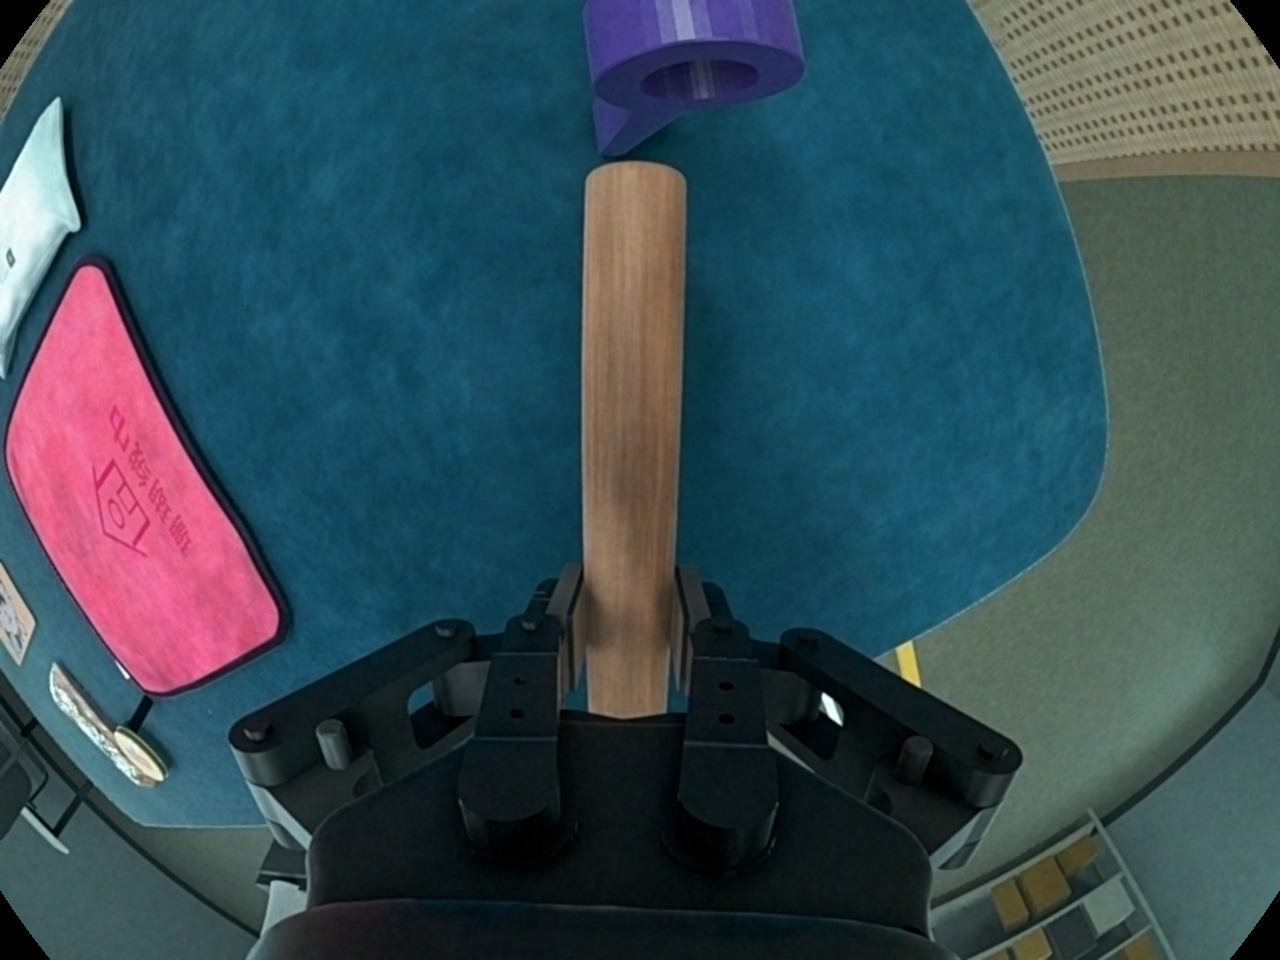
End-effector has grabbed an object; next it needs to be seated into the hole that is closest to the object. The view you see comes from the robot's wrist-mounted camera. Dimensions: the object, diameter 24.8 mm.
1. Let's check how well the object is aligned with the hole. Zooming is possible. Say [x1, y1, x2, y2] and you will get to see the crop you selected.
[150, 0, 800, 650]
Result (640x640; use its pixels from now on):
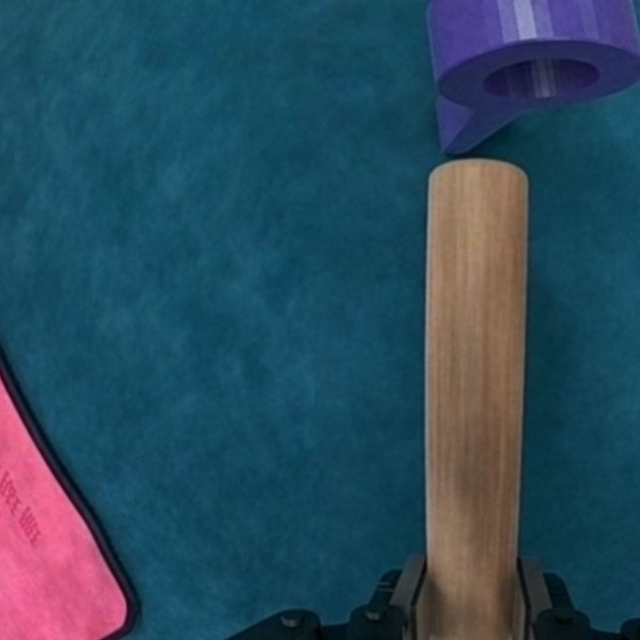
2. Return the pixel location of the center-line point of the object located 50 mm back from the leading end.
[474, 362]
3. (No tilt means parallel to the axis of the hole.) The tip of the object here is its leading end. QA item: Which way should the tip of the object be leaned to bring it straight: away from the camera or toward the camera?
The tip should be leaned 7.5° toward the camera.
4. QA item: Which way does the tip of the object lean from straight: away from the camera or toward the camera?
The tip leans 7.5° away from the camera.
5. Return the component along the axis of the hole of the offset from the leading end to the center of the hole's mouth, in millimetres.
23.5 mm
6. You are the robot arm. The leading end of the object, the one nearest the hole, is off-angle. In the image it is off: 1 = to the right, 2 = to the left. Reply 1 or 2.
1
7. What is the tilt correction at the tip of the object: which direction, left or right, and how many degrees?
Left, 7.6°
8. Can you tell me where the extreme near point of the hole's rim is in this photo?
[542, 58]
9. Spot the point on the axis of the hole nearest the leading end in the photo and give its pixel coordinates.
[553, 162]
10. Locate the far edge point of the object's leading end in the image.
[482, 183]
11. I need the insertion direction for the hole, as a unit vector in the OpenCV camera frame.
[-0.12, -0.92, -0.38]
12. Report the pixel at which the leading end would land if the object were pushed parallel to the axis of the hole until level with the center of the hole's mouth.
[467, 88]
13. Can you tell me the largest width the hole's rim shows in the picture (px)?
120 px
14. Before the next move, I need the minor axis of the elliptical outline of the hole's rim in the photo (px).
38 px
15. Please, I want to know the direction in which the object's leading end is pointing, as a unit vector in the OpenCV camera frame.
[0.02, -0.96, -0.27]
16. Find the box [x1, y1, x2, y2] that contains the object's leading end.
[431, 156, 526, 183]
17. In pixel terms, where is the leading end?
[478, 171]
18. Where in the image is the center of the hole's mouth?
[541, 80]
